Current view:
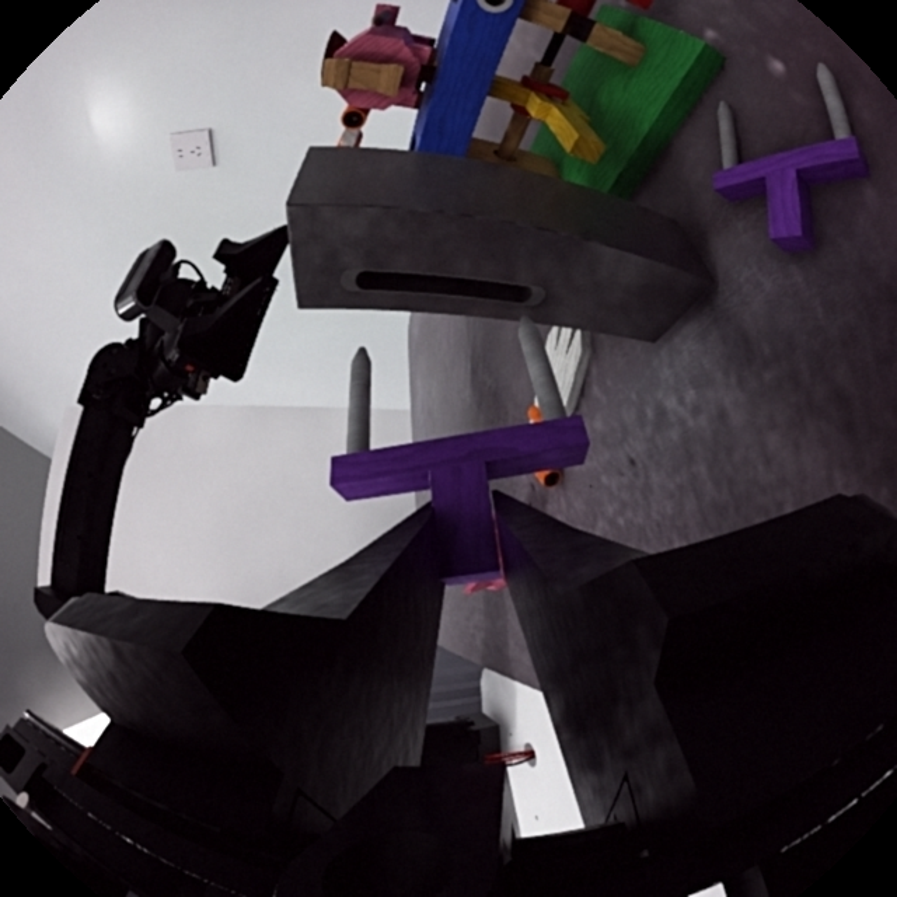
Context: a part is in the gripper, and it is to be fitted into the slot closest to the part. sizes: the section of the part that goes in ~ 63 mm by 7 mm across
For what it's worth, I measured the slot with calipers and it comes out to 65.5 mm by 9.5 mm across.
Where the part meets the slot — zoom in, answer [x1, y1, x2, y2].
[150, 180, 600, 630]
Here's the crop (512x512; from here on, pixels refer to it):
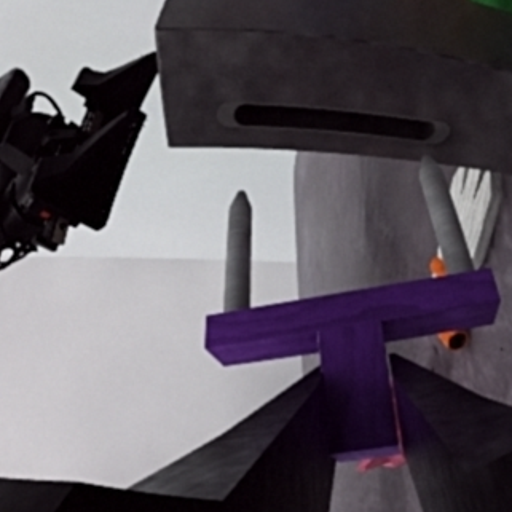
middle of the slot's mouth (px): (338, 121)
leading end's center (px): (332, 173)
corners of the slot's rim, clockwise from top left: (234, 103), (439, 123), (429, 141), (233, 125)
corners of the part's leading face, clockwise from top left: (234, 190), (431, 153), (431, 161), (238, 197)
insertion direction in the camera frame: [-0.08, -0.93, 0.36]
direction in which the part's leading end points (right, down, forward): [-0.10, -0.87, 0.48]
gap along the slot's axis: 19.2 mm
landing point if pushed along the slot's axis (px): (328, 127)
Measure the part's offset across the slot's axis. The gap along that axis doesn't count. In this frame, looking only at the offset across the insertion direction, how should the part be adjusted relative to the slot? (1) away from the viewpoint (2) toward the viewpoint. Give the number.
2
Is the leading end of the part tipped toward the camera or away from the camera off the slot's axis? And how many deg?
away, 8°
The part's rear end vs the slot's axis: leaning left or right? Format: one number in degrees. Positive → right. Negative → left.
1
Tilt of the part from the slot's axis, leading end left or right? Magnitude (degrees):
left, 1°
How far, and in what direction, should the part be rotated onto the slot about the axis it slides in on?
21 degrees clockwise
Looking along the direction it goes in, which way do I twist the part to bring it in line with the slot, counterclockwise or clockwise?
Twist it 21° clockwise.
